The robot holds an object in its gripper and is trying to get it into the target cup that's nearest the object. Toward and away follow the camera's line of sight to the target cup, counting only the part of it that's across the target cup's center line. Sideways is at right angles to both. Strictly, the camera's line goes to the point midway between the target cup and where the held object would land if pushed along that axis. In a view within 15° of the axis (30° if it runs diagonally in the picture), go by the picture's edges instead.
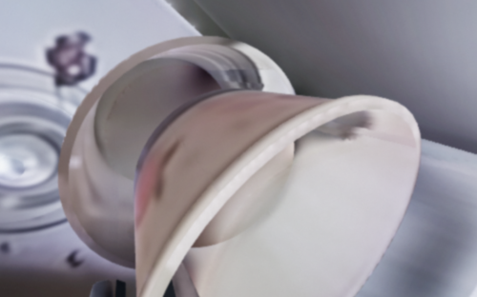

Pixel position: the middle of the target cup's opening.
(212,168)
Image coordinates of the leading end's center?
(225,172)
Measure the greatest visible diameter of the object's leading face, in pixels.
176 px
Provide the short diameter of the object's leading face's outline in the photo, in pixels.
132 px
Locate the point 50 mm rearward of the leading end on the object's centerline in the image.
(286,235)
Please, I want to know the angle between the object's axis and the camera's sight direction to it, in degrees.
41.9°
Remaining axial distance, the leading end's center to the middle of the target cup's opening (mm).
3 mm
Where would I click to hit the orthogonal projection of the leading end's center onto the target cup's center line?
(214,171)
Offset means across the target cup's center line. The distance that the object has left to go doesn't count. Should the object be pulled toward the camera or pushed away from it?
pulled
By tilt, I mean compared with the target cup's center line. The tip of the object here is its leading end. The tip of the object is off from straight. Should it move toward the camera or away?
away
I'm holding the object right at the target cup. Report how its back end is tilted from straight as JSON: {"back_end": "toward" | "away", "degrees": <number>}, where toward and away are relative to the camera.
{"back_end": "away", "degrees": 1.6}
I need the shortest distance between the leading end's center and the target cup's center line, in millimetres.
7 mm
